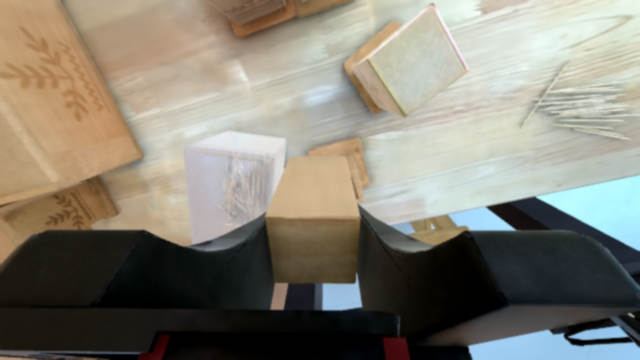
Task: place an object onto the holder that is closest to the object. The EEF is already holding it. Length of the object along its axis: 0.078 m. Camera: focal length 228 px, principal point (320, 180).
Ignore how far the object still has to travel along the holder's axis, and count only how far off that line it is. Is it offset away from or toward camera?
Toward
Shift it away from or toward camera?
Away
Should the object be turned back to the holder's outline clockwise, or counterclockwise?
counterclockwise
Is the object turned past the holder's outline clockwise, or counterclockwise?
clockwise
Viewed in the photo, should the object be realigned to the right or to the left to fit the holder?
Right
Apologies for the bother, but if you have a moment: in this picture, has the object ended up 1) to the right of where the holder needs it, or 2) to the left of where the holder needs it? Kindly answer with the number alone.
2
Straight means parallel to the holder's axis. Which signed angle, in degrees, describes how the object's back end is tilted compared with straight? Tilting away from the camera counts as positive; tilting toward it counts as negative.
+3°
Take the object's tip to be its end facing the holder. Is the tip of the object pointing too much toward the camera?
Yes
